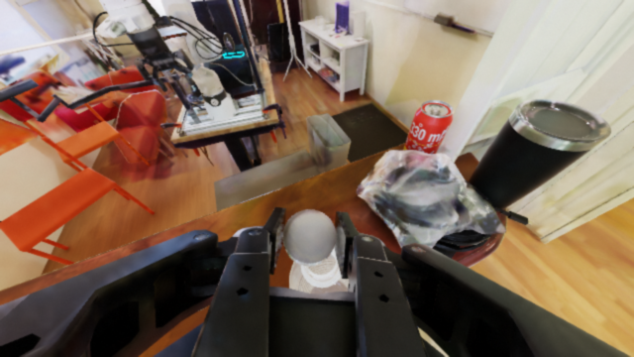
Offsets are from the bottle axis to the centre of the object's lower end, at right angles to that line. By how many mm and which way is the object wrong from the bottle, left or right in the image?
4.6 mm left

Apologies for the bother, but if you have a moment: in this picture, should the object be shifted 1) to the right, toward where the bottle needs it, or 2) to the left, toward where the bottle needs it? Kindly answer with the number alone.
1

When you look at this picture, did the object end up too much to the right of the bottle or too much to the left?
left

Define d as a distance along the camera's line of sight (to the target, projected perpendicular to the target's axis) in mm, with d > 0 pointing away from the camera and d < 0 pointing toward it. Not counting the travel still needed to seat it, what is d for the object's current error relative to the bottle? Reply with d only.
3.4

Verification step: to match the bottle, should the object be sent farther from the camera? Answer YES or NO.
NO

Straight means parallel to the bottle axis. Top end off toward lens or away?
toward

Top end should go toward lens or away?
away

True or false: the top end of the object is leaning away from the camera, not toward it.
False

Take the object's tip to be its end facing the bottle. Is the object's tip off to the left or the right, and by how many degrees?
The left, 4°

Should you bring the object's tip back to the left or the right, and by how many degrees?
The right, 4°

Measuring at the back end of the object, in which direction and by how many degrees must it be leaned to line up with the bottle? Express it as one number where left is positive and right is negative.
+4°
